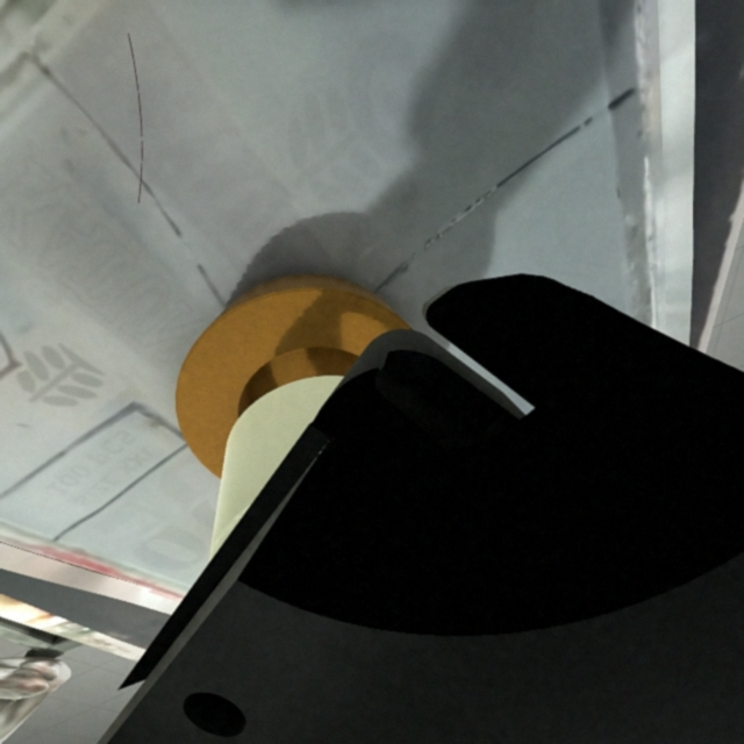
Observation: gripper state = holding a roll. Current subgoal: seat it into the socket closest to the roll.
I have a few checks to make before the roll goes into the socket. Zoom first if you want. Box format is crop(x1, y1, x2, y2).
crop(210, 270, 480, 540)
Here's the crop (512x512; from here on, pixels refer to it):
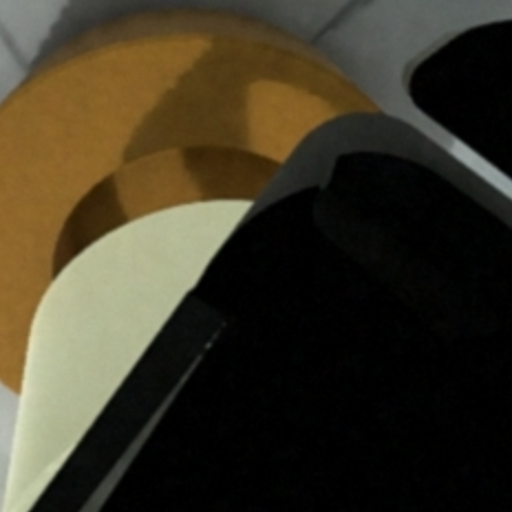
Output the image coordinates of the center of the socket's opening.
(206, 277)
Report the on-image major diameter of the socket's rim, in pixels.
292
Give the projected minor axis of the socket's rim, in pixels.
233
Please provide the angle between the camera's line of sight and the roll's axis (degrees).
47
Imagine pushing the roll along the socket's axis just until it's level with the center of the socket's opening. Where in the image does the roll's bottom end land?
(206, 277)
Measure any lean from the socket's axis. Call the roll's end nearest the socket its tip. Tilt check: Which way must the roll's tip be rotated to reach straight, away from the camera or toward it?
The tip must be rotated 5° away from the camera.
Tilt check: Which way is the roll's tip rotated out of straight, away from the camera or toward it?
The tip is rotated 5° toward the camera.
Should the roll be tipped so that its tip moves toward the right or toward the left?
Its tip should move toward the right.
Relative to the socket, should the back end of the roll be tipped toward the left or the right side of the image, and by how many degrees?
Toward the left side, 6 degrees
